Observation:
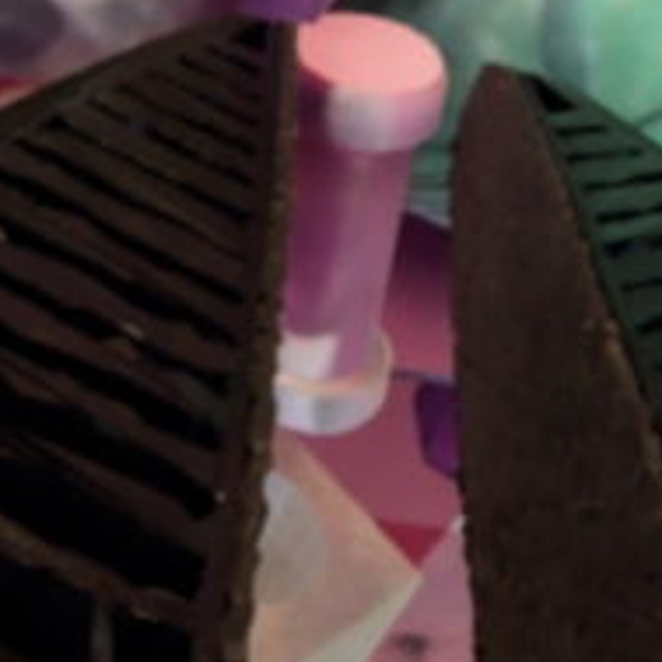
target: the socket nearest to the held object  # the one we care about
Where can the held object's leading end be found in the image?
[312, 386]
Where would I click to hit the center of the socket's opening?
[247, 529]
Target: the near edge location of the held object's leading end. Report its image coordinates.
[286, 433]
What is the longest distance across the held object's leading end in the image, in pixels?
145
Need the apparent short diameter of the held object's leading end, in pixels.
100
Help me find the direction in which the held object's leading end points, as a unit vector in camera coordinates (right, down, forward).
[-0.18, 0.85, 0.50]
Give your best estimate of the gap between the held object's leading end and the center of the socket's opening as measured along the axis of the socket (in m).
0.0161
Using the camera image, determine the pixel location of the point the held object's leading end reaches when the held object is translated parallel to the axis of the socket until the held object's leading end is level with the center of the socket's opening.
[247, 503]
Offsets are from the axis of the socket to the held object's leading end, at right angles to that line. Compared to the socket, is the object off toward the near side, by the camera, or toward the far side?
Toward the far side, 2.6 mm.
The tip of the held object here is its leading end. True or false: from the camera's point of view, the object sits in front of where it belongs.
False
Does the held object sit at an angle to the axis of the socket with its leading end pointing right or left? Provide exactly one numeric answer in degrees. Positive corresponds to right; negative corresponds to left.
12.1
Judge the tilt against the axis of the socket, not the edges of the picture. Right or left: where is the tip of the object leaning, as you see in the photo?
right
